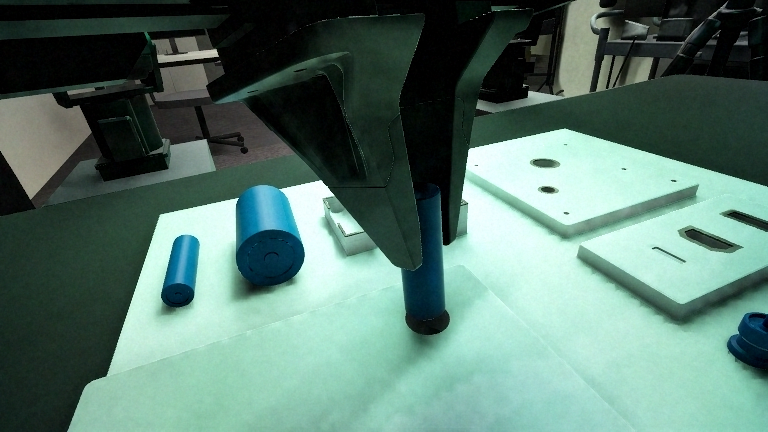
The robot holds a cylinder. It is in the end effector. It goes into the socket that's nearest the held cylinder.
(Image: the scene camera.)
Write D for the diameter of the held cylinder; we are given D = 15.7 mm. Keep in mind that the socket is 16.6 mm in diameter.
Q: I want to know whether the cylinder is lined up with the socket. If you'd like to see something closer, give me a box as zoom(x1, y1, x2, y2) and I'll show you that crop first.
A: zoom(320, 140, 560, 380)
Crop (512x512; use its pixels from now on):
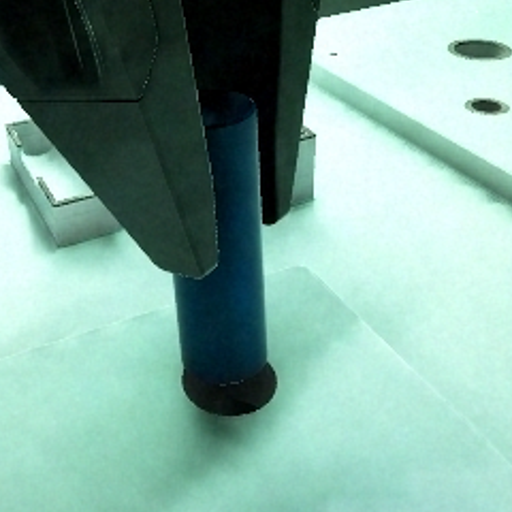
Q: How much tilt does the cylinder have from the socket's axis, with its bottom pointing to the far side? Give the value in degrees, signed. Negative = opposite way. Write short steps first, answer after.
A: Bottom at (224, 356)
30 mm back along its center line: (213, 213)
If it were straight, that would be at (221, 218)
The difference has a component of 5.4 px to the far side
At about 3.31 px/mm, that's 5.4 / 3.31 = 1.6 mm
Its top leans asin(1.6 / 30) = 3° that way, so its bottom points to the near side
So: -3
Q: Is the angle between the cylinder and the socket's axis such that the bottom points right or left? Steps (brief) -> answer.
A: Bottom at (224, 356)
30 mm back along its center line: (213, 213)
If it were straight, that would be at (221, 218)
The difference has a component of 8.1 px left
At about 6.1 px/mm, that's 8.1 / 6.1 = 1.3 mm
Its top leans asin(1.3 / 30) = 2° that way, so its bottom points right
So: right
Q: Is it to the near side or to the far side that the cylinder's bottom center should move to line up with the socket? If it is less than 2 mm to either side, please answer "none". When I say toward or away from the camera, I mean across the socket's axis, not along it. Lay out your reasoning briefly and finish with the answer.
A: Bottom at (224, 356), socket at (229, 379)
Gap along the axis ≈ 2.3 mm
Pushed straight in, it lands at (224, 365)
Its miss has a component of 13.5 px to the far side
Scale that way ≈ 3.97 px/mm
Offset = 13.5 / 3.97 = 3.4 mm
So: near side
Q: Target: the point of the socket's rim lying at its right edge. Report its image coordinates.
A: (276, 379)
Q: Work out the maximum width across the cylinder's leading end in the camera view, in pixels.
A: 86 px
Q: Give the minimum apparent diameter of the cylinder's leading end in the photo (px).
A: 57 px
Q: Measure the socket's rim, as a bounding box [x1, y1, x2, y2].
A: [182, 347, 276, 415]
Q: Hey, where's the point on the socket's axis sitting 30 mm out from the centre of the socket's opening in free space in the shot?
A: (226, 241)
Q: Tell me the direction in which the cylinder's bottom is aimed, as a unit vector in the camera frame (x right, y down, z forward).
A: [0.11, 0.90, 0.43]
